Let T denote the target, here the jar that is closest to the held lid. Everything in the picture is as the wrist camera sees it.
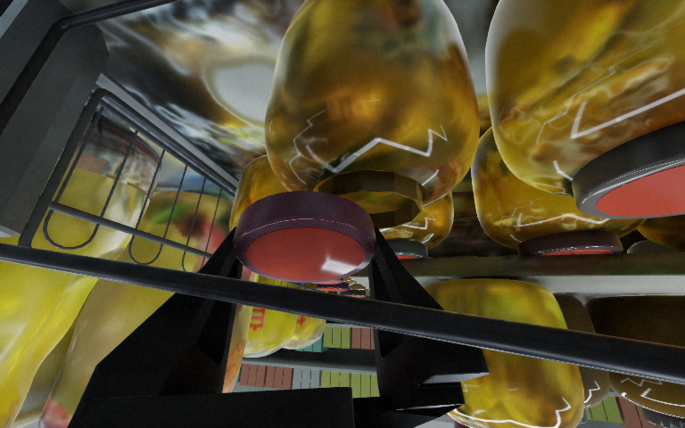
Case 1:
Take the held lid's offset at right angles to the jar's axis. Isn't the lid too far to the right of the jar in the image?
No
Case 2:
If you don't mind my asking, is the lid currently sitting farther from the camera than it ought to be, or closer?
closer
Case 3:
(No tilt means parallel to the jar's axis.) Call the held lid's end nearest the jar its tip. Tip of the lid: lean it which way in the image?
Right
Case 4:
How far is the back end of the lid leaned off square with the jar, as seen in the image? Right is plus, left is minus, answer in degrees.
5°
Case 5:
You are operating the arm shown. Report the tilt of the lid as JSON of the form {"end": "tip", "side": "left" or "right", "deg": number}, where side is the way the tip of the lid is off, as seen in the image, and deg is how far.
{"end": "tip", "side": "left", "deg": 5}
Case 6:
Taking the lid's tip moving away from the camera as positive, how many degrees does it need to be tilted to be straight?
-14°
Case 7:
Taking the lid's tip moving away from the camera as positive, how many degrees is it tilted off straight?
14°
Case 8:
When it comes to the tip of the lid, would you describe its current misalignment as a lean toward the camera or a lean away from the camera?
Away
